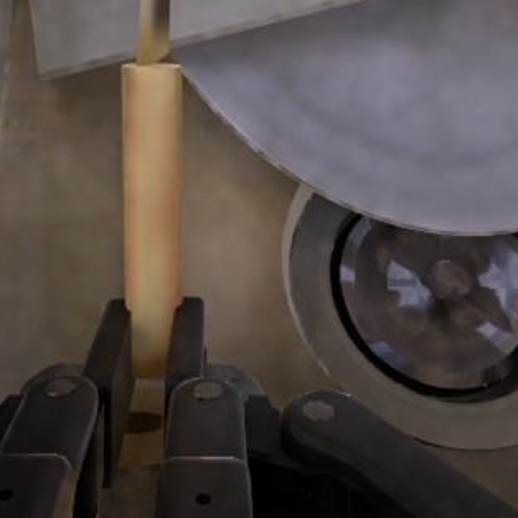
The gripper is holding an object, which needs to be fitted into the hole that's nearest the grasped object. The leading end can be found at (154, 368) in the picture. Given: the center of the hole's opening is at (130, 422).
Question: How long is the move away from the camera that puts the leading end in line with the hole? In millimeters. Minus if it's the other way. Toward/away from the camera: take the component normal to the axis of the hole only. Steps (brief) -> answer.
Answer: Leading end at (154, 368), hole at (130, 422)
Gap along the axis ≈ 10.8 mm
Pushed straight in, it lands at (154, 416)
Its miss has a component of 4.8 px further from the camera
Scale that way ≈ 1.74 px/mm
Offset = 4.8 / 1.74 = 2.8 mm
Answer: -2.8

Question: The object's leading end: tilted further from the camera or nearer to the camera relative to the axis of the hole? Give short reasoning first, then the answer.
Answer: If it were straight, the object would be seen about 73° from end-on
It's seen about 59° from end-on
Its tail end leans 73 - 59 = 14° nearer to the camera, so its leading end points further from the camera
Answer: further

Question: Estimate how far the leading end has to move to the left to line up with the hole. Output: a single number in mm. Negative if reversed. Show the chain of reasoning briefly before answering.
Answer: Leading end at (154, 368), hole at (130, 422)
Gap along the axis ≈ 10.8 mm
Pushed straight in, it lands at (154, 416)
Its miss has a component of 23.3 px to the right
Scale that way ≈ 4.4 px/mm
Offset = 23.3 / 4.4 = 5.3 mm
Answer: 5.3

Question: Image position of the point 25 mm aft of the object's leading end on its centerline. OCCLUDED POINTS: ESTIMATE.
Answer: (156, 266)

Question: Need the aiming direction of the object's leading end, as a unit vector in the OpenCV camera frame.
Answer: [-0.03, 0.99, 0.15]
